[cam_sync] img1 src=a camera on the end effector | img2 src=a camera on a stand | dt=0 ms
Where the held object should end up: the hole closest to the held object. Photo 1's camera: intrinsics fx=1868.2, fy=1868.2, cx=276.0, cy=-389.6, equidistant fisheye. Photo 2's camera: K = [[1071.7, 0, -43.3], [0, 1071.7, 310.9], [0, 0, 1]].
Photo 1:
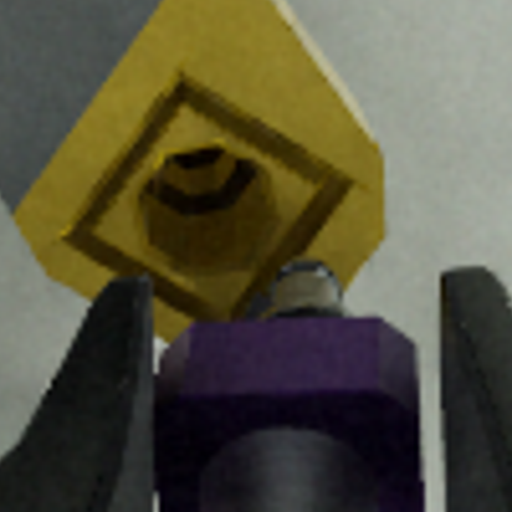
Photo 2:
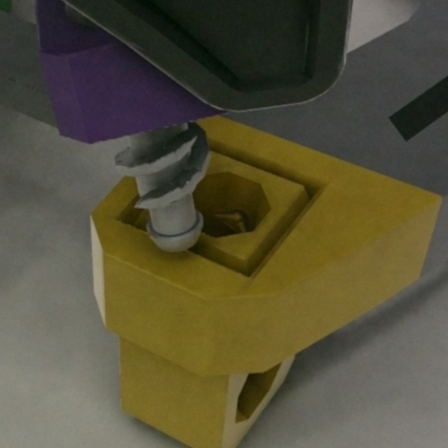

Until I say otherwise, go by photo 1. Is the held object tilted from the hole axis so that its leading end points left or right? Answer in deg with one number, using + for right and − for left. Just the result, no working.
10

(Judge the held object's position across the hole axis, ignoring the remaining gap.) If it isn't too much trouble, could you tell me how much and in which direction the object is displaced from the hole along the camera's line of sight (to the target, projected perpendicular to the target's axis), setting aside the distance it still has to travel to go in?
8.0 mm away from the camera

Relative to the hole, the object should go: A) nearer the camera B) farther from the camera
A

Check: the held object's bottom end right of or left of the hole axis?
right

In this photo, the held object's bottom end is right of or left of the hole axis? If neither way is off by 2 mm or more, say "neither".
right

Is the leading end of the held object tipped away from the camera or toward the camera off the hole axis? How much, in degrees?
toward, 7°

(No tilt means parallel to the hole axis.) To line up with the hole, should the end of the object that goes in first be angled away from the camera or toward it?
away
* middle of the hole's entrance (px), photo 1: [205, 211]
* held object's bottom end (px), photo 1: [305, 278]
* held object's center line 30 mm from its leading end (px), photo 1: [291, 467]
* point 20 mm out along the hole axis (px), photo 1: [217, 292]
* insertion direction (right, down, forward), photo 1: [-0.09, -0.04, 1.00]
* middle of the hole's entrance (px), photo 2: [221, 199]
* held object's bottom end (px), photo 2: [177, 240]
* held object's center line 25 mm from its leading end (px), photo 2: [145, 67]
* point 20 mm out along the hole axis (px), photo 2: [231, 77]
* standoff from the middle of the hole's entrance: 2.2 mm
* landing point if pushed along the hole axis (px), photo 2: [177, 252]
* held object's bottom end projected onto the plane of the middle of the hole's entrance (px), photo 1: [302, 269]

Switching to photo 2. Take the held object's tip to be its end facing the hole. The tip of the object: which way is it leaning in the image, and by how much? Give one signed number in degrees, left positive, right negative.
-10°

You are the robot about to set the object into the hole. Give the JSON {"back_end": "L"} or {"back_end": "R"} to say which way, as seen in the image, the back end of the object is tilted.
{"back_end": "L"}
